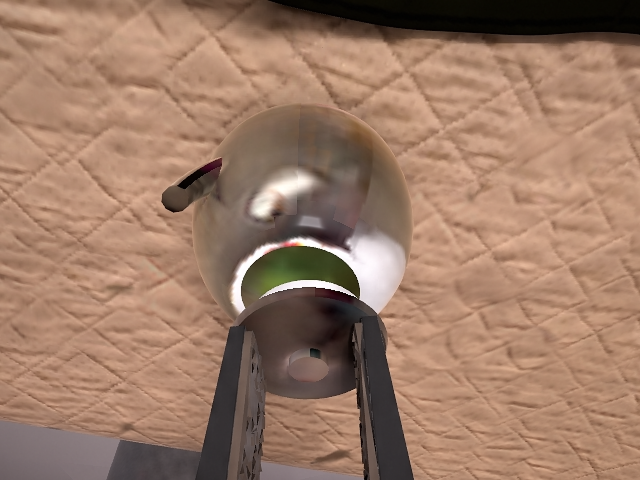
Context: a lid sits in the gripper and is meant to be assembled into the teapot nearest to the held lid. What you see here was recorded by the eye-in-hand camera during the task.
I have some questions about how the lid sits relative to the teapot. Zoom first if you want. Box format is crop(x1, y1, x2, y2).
crop(150, 170, 410, 430)
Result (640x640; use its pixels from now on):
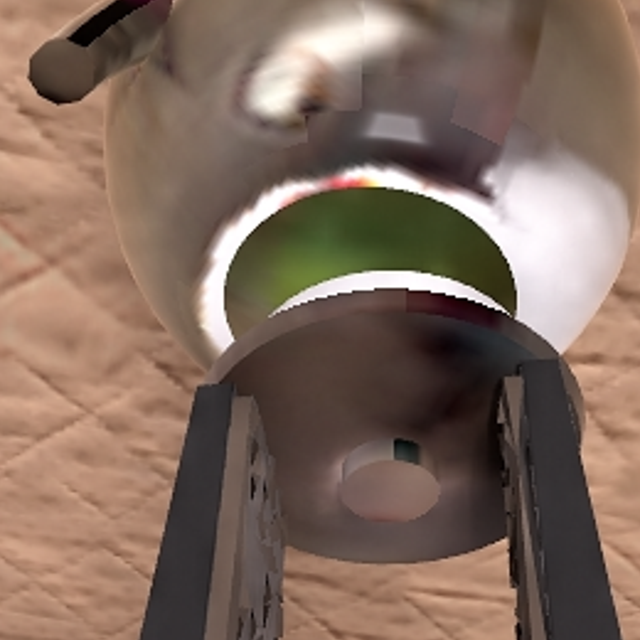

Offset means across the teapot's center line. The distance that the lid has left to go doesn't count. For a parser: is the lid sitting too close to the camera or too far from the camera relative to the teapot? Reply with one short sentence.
It is too close to the camera.

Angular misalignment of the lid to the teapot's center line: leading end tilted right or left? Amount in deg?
left, 1°

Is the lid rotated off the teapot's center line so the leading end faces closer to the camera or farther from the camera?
closer

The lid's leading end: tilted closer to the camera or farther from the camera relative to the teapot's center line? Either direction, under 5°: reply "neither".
neither
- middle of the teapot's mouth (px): [370, 305]
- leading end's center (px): [390, 377]
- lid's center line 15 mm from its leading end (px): [390, 474]
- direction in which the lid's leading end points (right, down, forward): [-0.02, -0.61, 0.79]
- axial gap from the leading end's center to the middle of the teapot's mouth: 17 mm
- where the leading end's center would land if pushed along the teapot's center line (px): [392, 287]
